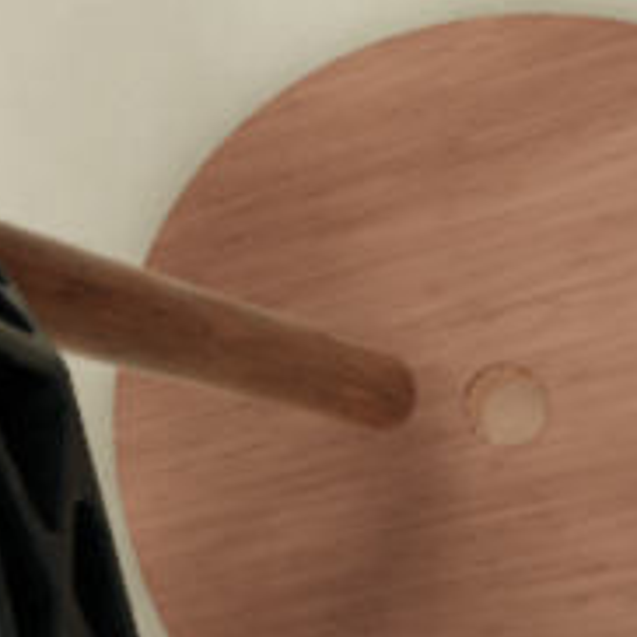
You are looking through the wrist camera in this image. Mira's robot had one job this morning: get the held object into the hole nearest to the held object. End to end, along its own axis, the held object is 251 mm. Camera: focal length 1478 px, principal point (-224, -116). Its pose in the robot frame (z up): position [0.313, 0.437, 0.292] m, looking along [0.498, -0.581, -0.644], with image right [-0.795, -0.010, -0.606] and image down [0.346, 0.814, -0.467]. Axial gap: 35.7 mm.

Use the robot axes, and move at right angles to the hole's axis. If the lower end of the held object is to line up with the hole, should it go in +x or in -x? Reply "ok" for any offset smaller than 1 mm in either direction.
-x
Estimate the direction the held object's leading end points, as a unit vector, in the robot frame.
[-0.08, -0.12, -0.99]
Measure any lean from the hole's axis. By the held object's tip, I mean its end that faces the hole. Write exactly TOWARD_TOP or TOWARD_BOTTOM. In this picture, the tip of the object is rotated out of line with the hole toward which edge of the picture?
TOWARD_TOP
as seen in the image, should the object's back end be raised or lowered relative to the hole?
it should be raised.
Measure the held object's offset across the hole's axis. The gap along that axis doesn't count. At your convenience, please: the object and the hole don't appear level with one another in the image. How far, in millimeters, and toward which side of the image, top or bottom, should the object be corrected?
Toward the top, 4.4 mm
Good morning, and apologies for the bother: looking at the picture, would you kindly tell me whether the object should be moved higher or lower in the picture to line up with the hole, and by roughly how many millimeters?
Higher, by 4.4 mm
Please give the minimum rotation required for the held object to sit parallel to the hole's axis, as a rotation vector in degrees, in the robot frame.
[7, -4, 0]
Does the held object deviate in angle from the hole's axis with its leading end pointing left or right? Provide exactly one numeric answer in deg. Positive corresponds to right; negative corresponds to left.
5
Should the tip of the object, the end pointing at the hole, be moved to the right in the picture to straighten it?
No
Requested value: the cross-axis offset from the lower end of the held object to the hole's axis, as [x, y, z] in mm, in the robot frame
[-10.0, -4.5, 0.0]
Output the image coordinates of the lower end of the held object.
(378, 390)
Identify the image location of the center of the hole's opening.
(505, 405)
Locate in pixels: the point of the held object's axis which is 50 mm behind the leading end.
(230, 347)
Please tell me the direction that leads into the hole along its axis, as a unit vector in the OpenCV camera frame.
[0.61, 0.47, 0.64]
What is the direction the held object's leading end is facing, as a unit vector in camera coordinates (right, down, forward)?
[0.66, 0.34, 0.67]
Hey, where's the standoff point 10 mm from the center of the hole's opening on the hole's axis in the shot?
(487, 390)
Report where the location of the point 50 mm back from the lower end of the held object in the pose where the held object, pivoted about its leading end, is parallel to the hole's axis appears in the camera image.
(249, 297)
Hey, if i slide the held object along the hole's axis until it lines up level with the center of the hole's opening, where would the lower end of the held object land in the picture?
(451, 442)
